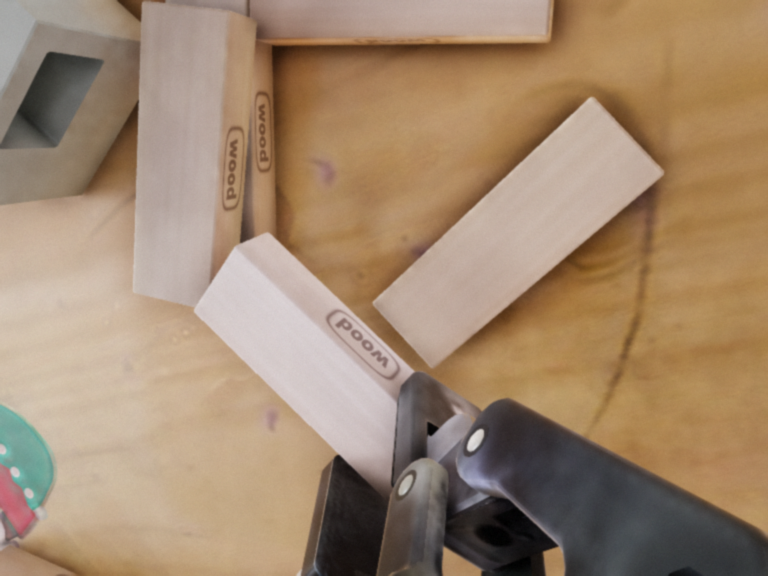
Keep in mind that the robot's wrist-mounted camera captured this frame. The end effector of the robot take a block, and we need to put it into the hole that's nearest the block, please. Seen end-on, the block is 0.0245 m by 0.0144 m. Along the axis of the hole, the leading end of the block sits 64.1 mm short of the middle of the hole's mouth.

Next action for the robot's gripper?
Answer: Turn the block 9° clockwise, as seen from its tail end. Then slide it straight in.
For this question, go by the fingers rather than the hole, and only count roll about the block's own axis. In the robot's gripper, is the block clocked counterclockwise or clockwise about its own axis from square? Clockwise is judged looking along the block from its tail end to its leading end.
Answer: counterclockwise
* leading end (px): x=230, y=270
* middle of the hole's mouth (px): x=52, y=103
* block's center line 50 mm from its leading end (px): x=372, y=408
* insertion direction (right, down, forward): [-0.74, -0.67, 0.06]
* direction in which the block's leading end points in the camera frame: [-0.72, -0.68, 0.08]
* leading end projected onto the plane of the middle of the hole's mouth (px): x=52, y=105
